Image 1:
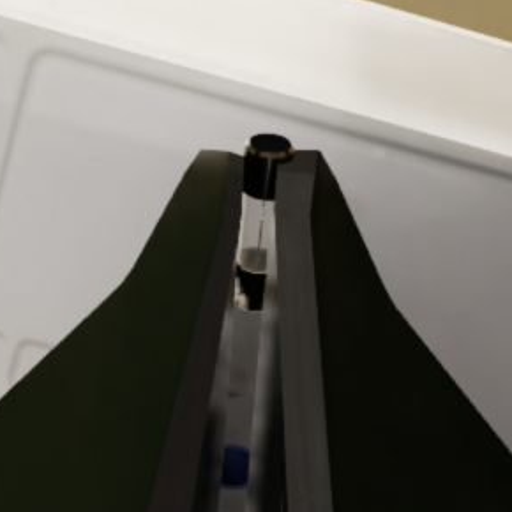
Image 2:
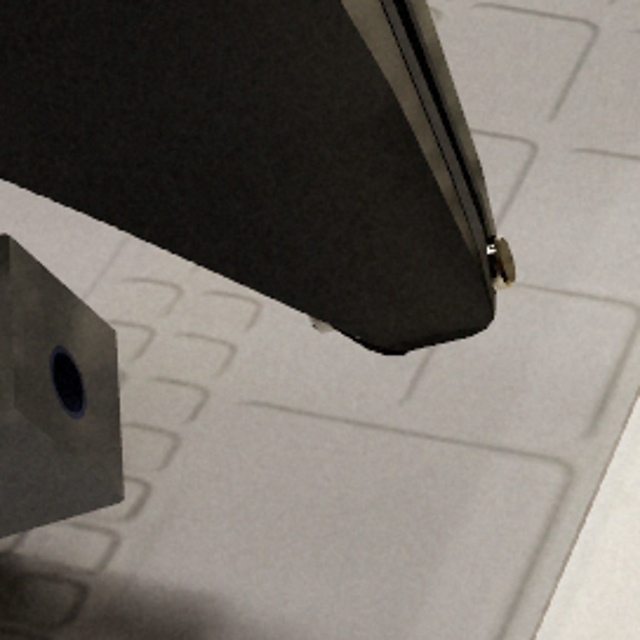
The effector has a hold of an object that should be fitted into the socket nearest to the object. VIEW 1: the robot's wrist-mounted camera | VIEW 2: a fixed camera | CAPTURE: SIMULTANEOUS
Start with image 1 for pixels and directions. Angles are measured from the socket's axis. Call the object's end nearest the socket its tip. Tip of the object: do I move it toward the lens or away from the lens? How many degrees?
Away from the lens, 4°
